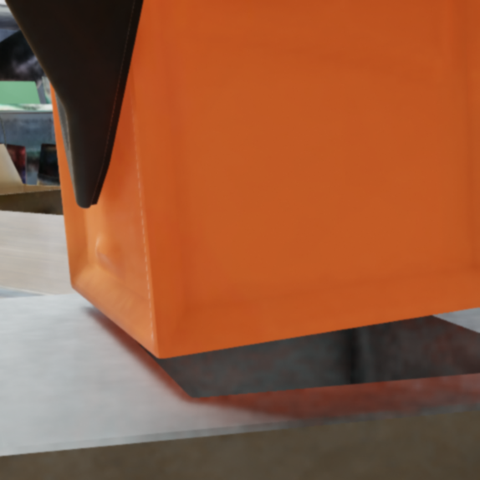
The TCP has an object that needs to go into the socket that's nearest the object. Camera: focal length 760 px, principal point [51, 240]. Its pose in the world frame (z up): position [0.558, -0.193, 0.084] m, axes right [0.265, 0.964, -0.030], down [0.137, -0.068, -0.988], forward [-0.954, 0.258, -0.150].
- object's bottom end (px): [258, 293]
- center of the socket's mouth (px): [292, 328]
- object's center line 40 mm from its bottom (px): [241, 52]
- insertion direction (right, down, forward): [0.03, 0.99, 0.15]
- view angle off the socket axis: 75°
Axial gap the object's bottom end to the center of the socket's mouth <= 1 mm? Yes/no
no
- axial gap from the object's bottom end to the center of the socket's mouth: 6 mm
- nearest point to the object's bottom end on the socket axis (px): [292, 292]
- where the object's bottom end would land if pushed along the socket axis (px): [258, 330]
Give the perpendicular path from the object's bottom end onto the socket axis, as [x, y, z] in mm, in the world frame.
[1.1, 5.8, 0.0]
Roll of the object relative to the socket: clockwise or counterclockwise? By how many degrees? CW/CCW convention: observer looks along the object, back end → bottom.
counterclockwise, 2°
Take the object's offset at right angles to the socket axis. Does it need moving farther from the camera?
Yes.
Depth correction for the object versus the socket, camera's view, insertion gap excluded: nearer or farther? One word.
farther
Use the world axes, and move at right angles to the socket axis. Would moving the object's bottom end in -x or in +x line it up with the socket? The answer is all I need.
+x
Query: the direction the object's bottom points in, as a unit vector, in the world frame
[0.03, 0.07, -1.00]
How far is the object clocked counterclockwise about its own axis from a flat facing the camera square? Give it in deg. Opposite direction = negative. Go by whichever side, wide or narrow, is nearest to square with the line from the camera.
25
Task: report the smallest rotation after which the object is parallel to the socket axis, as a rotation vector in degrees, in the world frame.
[-4, 2, 0]
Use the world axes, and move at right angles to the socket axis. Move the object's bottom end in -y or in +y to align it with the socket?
+y
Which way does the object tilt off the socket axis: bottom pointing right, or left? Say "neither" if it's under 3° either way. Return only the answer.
right
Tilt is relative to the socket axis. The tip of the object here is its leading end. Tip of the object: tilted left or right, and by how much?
Right by 4°
